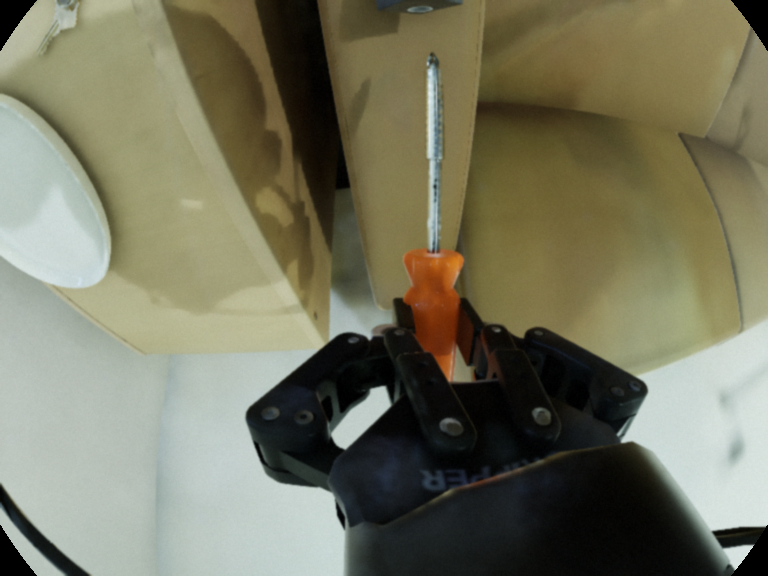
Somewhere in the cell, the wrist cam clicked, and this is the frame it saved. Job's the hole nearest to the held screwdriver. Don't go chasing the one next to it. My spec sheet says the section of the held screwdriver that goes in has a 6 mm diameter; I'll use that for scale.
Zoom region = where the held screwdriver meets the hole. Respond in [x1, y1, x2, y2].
[350, 0, 500, 150]
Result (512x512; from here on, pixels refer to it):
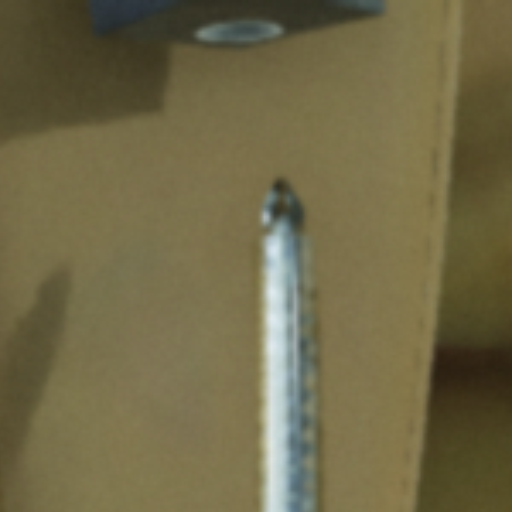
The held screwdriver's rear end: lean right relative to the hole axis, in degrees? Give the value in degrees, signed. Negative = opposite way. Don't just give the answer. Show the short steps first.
Leading end at (281, 179)
30 mm back along its center line: (287, 359)
If it were straight, that would be at (298, 366)
The difference has a component of 10.6 px left
At about 6.8 px/mm, that's 10.6 / 6.8 = 1.6 mm
Its rear end leans asin(1.6 / 30) = 3° that way, so its leading end points right
So: -3
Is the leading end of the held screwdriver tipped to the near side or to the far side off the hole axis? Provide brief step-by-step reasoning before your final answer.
If it were straight, the held screwdriver would be seen about 84° from end-on
It's seen about 64° from end-on
Its rear end leans 84 - 64 = 20° to the near side, so its leading end points to the far side
So: Far side
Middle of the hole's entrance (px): (239, 32)
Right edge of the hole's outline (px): (275, 29)
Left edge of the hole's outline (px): (203, 34)
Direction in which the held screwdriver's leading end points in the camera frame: [-0.01, -0.96, -0.29]
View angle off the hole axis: 76°
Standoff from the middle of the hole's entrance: 26.4 mm
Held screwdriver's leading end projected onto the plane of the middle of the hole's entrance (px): (263, 18)
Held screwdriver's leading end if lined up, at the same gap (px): (257, 185)
